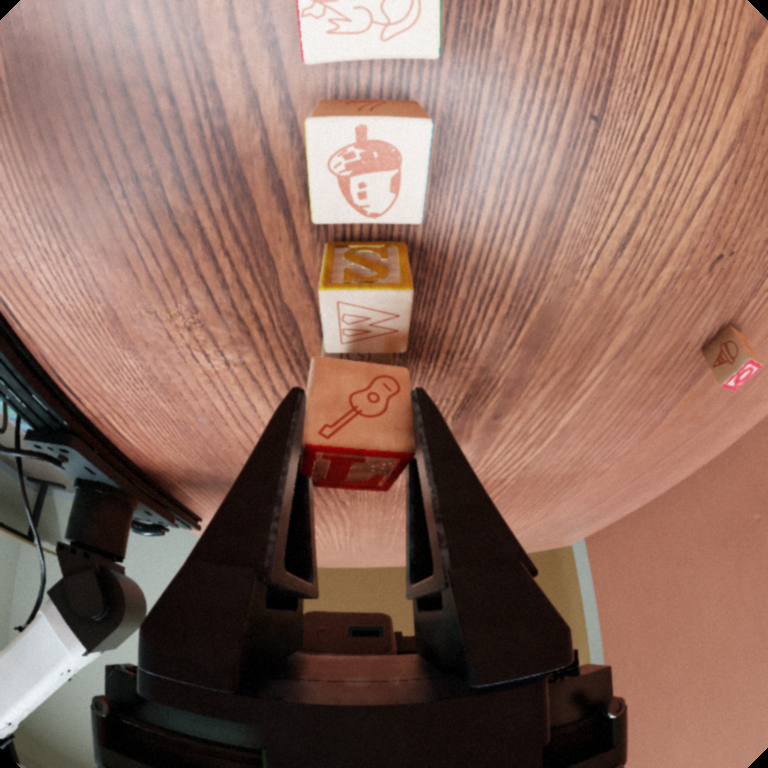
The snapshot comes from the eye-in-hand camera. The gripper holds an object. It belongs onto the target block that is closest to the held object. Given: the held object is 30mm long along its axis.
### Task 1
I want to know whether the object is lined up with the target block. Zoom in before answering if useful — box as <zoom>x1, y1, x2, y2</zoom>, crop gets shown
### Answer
<zoom>220, 200, 520, 500</zoom>
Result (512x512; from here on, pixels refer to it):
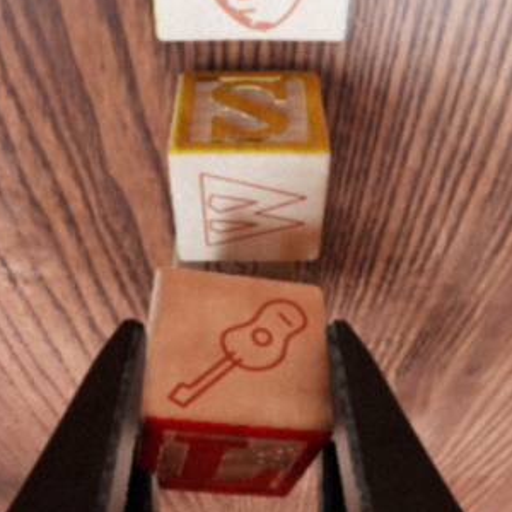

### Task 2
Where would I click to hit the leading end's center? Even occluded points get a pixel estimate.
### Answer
[226, 322]

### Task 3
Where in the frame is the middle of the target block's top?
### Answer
[249, 213]

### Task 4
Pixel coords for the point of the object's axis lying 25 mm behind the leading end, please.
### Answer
[225, 439]

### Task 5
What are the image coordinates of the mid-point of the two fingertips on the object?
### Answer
[231, 351]

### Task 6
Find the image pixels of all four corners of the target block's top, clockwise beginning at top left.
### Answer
[165, 154], [332, 153], [319, 263], [179, 264]

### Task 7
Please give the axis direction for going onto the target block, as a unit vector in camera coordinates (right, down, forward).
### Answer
[-0.04, -0.80, 0.60]

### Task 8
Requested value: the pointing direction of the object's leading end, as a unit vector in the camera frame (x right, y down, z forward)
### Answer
[-0.04, -0.80, 0.60]

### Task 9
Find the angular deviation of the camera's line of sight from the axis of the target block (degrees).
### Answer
44°

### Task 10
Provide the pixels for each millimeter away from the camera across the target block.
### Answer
3.7

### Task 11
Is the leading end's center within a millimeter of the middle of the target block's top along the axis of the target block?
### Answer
no

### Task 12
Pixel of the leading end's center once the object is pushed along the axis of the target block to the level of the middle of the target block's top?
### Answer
[227, 256]

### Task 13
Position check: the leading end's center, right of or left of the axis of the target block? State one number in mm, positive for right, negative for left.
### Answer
-4

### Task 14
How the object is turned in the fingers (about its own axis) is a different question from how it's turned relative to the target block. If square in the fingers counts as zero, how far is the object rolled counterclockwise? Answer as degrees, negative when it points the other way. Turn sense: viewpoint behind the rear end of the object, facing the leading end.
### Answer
-12

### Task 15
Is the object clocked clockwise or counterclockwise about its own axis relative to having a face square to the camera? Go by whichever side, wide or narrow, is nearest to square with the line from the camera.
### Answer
clockwise

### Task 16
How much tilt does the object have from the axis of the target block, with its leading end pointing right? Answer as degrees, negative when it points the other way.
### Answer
0

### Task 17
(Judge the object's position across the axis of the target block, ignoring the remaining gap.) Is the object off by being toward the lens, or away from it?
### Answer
Away from the lens, 13 mm.

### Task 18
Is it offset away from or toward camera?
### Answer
Away

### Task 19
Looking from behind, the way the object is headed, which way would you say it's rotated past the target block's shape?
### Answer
Clockwise.

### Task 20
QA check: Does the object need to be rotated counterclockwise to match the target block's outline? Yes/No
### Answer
Yes
